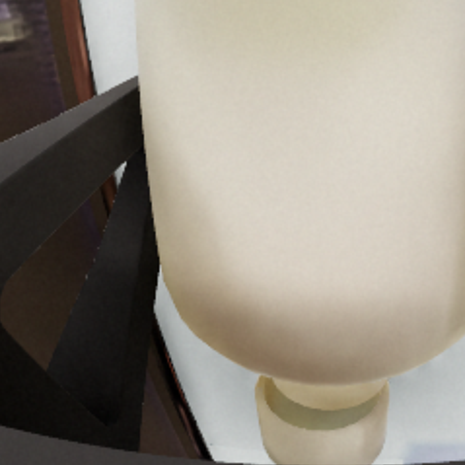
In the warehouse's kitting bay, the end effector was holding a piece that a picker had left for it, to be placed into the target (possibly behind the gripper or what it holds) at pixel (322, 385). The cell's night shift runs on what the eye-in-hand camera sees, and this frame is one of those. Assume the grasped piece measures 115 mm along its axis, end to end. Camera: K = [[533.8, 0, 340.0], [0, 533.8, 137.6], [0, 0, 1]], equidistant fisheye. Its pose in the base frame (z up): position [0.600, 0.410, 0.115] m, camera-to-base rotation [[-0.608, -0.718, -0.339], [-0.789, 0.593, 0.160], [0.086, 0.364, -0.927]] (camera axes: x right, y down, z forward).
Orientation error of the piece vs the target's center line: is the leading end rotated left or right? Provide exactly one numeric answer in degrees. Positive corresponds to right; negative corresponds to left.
-1
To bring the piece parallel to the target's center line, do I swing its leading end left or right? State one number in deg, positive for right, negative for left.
1
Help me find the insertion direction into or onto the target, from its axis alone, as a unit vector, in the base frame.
[-0.79, 0.61, 0.01]
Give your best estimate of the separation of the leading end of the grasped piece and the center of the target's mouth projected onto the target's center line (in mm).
6 mm
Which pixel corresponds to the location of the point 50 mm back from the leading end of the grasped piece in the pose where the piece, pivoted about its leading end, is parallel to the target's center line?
(326, 155)
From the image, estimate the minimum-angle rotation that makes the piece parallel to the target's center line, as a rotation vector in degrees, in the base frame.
[0, -1, 1]
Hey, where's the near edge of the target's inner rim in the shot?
(322, 431)
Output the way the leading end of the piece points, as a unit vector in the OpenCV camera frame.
[-0.01, 0.94, 0.34]
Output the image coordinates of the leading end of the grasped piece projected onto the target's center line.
(321, 367)
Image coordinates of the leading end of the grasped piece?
(329, 366)
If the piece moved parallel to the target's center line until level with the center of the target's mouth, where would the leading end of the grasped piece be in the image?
(330, 385)
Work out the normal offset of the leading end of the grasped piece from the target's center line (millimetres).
2 mm
